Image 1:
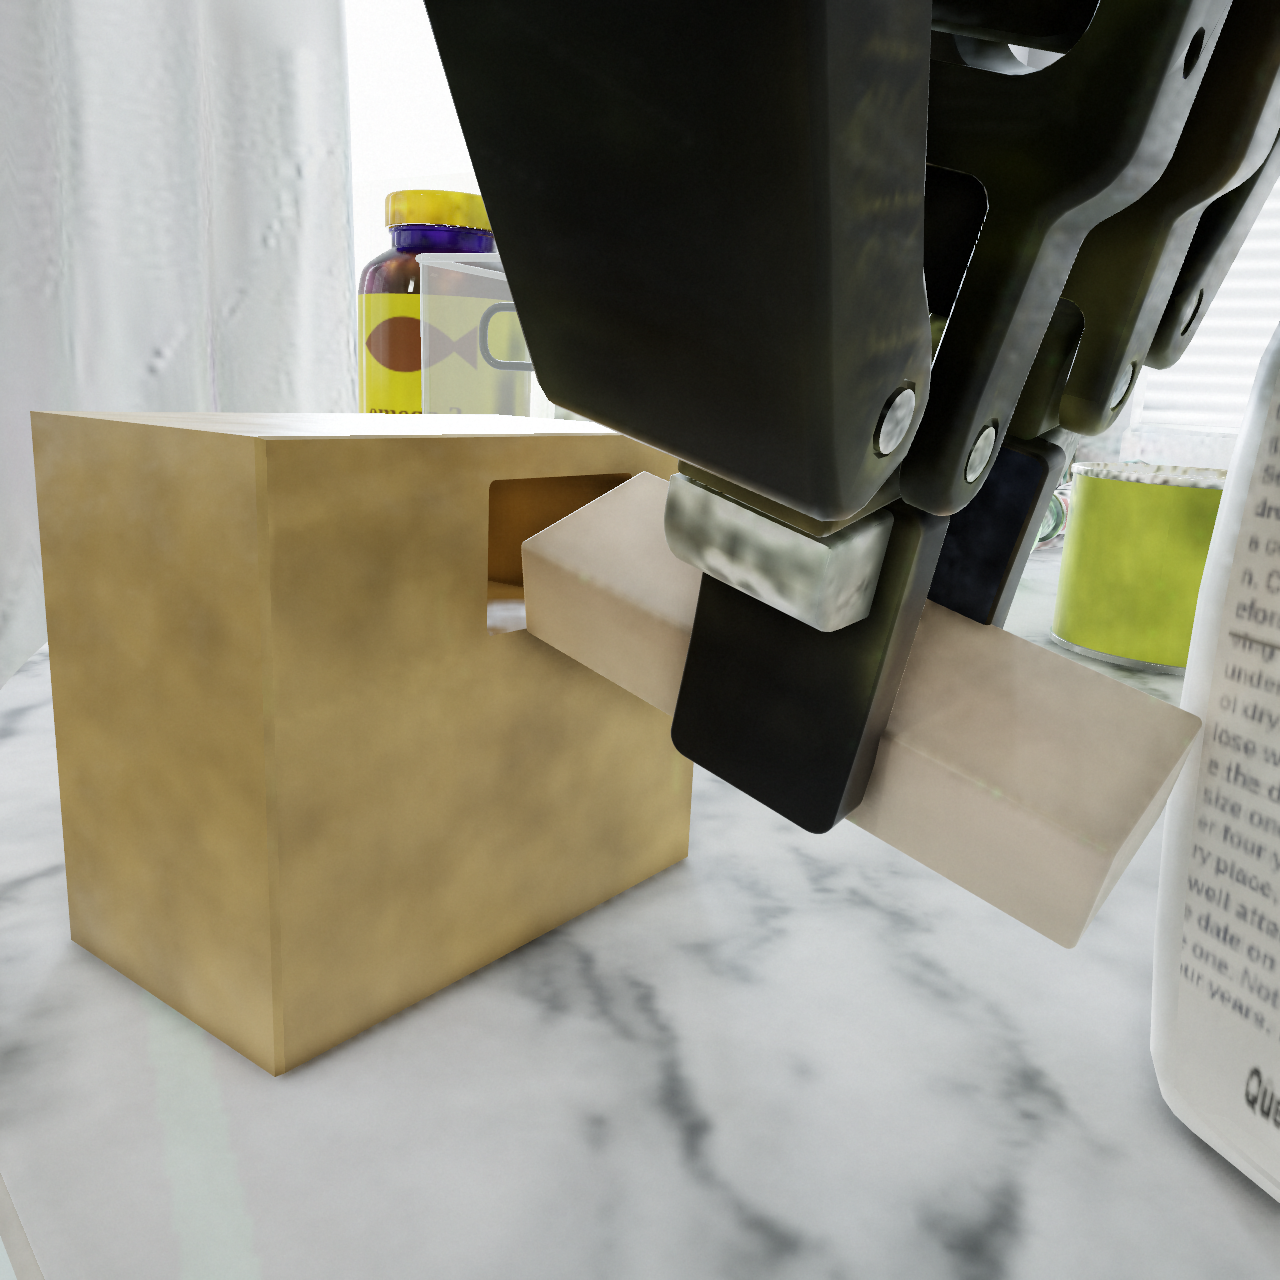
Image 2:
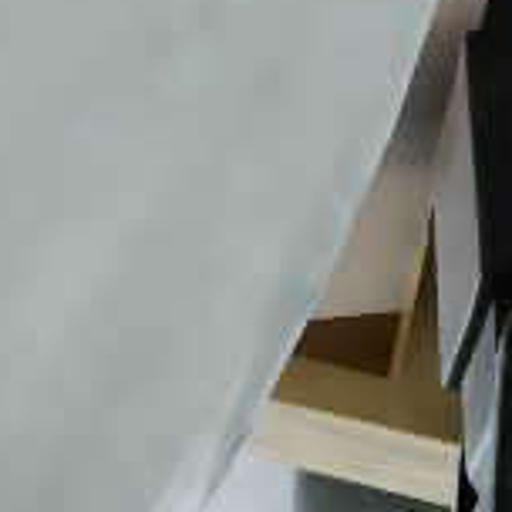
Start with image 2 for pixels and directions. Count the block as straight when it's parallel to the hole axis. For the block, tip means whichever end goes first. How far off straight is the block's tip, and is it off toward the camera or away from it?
15°, toward the camera
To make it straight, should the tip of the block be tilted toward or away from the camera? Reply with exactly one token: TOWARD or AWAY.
AWAY
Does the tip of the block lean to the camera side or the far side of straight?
It leans to the camera side, by 15°.
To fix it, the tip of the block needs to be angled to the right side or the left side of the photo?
It needs to be angled to the right side.
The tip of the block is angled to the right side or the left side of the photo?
It is angled to the left side.
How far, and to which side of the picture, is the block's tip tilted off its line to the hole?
2° to the left
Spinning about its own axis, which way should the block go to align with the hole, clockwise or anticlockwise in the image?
It should go clockwise.
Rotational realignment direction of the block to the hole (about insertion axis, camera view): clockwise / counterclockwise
clockwise
